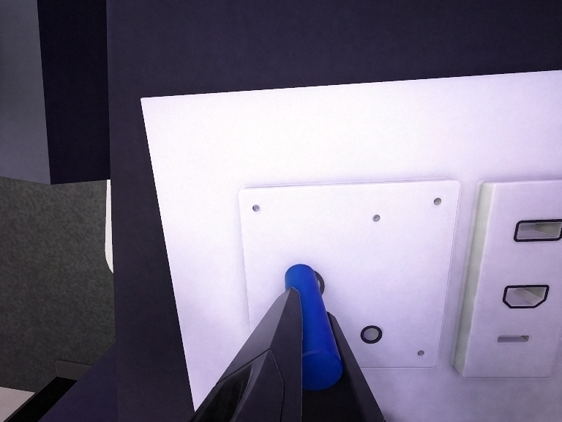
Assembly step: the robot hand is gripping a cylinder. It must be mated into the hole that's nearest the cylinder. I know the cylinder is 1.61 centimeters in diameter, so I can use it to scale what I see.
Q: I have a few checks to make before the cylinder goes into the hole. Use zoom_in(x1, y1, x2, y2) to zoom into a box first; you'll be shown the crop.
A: zoom_in(190, 210, 390, 410)
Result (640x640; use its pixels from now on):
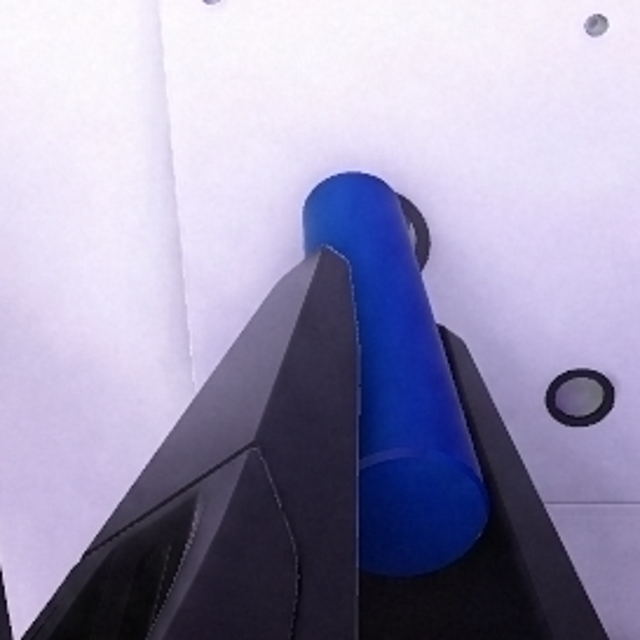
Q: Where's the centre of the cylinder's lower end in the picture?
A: (351, 213)
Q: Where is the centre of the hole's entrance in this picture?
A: (366, 244)
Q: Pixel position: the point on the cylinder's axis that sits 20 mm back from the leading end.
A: (366, 300)
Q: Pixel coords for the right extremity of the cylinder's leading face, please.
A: (400, 208)
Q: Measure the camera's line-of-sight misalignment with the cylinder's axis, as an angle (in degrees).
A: 34.4
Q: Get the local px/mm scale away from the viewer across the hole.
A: 5.2
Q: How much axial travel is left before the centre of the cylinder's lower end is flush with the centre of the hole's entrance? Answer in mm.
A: 5 mm
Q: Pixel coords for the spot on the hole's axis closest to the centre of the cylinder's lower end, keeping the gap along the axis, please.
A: (368, 261)
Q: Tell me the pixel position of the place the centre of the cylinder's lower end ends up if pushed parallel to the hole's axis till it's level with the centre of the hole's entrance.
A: (349, 197)
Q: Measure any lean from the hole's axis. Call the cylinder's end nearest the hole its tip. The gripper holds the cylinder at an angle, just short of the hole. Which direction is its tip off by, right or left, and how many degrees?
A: Left, 2.7 degrees
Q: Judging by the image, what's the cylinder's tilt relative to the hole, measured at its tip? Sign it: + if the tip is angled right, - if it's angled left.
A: -2.7°
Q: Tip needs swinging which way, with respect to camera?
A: Away from the camera.
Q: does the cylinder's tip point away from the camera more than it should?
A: no
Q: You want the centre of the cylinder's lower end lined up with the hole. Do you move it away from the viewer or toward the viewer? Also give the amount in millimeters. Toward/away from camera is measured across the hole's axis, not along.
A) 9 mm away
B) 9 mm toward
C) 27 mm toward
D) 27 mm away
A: A
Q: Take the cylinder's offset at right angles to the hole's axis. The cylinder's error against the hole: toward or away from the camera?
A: Toward
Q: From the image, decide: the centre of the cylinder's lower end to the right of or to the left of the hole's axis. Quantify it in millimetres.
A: 2 mm left
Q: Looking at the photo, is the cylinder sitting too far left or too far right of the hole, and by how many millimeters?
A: Too far left, 2 mm
